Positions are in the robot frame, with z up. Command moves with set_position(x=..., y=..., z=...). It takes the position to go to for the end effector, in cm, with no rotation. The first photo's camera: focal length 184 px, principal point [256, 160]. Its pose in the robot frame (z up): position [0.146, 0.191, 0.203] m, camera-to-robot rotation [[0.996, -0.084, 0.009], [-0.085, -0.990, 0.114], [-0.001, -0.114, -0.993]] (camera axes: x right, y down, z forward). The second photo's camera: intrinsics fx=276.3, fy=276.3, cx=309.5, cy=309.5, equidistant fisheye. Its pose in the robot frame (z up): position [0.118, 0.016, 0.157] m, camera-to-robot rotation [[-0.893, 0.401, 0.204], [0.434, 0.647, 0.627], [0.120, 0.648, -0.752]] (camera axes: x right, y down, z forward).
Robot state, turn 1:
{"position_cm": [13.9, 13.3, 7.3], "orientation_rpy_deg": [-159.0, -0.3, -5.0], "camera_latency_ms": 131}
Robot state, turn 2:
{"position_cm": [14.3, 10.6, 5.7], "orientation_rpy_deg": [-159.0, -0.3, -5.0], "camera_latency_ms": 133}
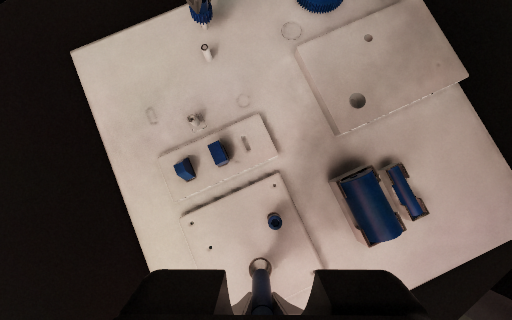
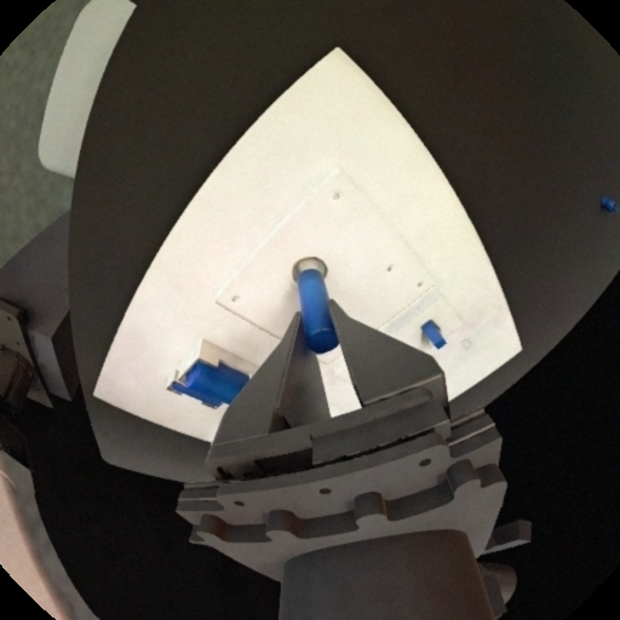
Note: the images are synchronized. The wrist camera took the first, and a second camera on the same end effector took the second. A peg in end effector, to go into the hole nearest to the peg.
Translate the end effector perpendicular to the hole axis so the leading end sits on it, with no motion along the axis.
set_position(x=14.3, y=10.8, z=5.7)
